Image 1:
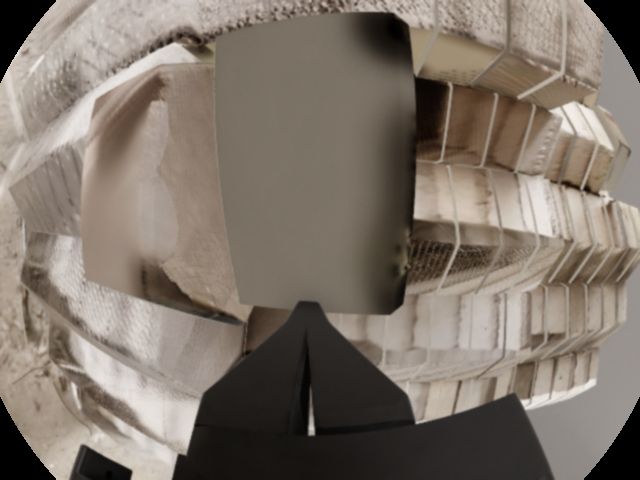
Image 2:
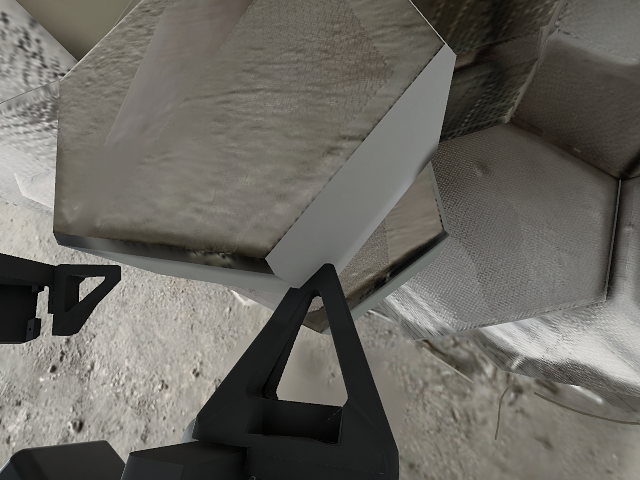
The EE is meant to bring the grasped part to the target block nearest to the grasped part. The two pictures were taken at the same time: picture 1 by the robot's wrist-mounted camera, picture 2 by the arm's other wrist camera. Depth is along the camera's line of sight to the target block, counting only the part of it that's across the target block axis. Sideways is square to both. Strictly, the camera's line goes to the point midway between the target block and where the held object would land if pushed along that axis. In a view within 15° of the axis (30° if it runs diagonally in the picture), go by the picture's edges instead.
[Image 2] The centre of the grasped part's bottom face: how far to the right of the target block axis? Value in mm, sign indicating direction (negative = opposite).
-11.6

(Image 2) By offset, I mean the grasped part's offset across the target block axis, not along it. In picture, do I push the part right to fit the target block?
Yes

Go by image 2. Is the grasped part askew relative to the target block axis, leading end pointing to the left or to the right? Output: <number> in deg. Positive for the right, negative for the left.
1

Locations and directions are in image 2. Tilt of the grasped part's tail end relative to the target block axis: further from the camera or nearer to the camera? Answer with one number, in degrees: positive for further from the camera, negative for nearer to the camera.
1

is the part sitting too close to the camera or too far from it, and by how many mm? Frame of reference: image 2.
too far from the camera, 18.9 mm

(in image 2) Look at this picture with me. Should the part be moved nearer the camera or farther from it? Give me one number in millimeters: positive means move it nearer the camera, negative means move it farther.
+18.9 mm
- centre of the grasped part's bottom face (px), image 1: [288, 161]
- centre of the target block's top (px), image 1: [245, 190]
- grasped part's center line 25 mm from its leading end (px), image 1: [321, 160]
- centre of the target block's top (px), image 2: [306, 186]
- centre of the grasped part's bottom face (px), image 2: [269, 153]
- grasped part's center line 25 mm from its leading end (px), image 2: [254, 130]
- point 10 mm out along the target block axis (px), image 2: [302, 180]
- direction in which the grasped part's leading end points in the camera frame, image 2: [0.24, 0.33, 0.91]
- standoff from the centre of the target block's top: 33.2 mm
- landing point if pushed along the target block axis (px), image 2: [284, 177]
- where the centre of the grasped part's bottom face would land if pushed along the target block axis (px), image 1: [248, 163]

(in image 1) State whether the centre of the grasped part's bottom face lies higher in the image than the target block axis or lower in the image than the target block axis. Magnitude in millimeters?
higher, 21.4 mm

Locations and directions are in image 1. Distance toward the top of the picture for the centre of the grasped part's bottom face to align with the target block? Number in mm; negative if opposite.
-21.4
